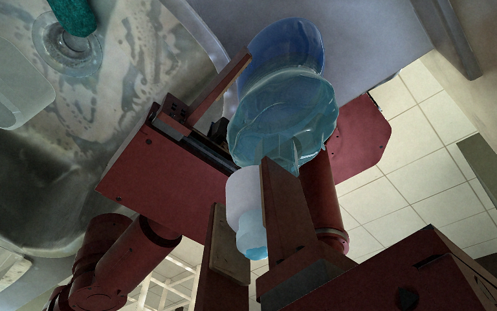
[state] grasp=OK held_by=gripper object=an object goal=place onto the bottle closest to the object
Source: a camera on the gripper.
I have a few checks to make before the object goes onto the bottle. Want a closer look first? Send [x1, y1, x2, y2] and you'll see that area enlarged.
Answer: [180, 141, 350, 311]
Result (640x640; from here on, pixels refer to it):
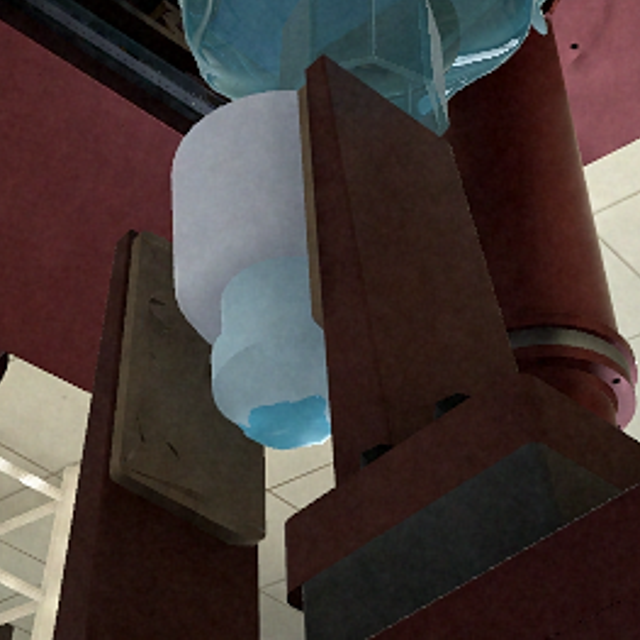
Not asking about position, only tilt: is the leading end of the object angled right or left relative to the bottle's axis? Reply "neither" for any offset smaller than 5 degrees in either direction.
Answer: Left
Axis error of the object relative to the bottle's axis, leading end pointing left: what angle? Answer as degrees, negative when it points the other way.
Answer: 7
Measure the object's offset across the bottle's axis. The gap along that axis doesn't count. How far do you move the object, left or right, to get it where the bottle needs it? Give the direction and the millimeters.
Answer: 11.9 mm right
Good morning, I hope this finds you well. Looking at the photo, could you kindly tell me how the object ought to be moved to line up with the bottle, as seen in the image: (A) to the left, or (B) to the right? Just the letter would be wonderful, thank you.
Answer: B
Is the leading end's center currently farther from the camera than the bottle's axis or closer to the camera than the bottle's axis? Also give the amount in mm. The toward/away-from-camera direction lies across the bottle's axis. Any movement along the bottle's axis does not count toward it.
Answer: Closer, 0.5 mm
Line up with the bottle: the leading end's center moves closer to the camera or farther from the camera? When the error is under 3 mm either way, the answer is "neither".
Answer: neither
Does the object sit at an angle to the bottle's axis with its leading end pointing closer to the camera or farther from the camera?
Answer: Farther
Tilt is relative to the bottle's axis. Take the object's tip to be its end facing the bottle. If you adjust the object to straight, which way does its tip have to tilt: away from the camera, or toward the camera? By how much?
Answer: Toward the camera, 2 degrees
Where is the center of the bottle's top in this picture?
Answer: x=363, y=119
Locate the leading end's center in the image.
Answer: x=280, y=173
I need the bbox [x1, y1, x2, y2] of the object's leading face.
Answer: [172, 91, 388, 246]
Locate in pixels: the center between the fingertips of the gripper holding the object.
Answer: x=278, y=199
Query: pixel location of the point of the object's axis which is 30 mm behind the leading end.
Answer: x=300, y=346
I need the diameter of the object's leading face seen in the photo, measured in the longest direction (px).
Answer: 217 px
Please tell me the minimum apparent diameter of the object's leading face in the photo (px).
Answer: 155 px
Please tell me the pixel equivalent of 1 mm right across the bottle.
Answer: 6.7
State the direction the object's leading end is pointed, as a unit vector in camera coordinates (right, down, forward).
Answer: [-0.07, -0.63, 0.78]
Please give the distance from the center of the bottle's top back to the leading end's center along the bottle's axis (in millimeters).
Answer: 11.8 mm
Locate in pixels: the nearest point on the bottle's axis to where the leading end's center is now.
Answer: x=364, y=177
